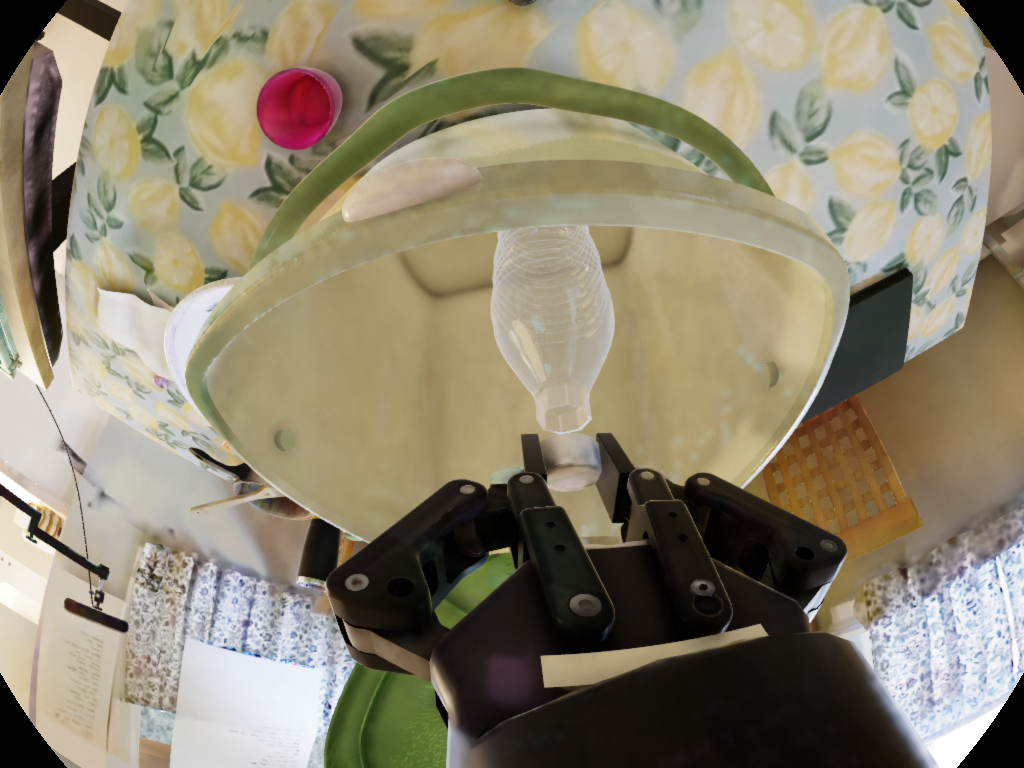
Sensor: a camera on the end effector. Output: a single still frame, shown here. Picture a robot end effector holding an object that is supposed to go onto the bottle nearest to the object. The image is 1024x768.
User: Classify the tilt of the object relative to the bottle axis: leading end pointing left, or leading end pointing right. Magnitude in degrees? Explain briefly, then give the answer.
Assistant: Leading end at (566, 449)
10 mm back along its center line: (568, 470)
If it were straight, that would be at (568, 470)
The difference has a component of 0.2 px right
At about 2.43 px/mm, that's 0.2 / 2.43 = 0.1 mm
Its rear end leans asin(0.1 / 10) = 1° that way, so its leading end points left
Answer: Left, 1 deg
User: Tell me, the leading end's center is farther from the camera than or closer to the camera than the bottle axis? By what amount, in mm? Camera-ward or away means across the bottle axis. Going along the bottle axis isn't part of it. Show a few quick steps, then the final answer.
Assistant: Leading end at (566, 449), bottle at (564, 419)
Gap along the axis ≈ 8.4 mm
Pushed straight on, it lands at (564, 432)
Its miss has a component of 12.9 px farther from the camera
Scale that way ≈ 1.28 px/mm
Offset = 12.9 / 1.28 = 10.1 mm
Answer: Farther, 10.1 mm
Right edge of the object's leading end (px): (599, 445)
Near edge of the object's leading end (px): (564, 431)
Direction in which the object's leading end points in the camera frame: [-0.01, -0.78, 0.62]
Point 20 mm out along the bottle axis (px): (568, 462)
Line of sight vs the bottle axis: 56 deg
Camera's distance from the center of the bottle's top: 16.8 cm
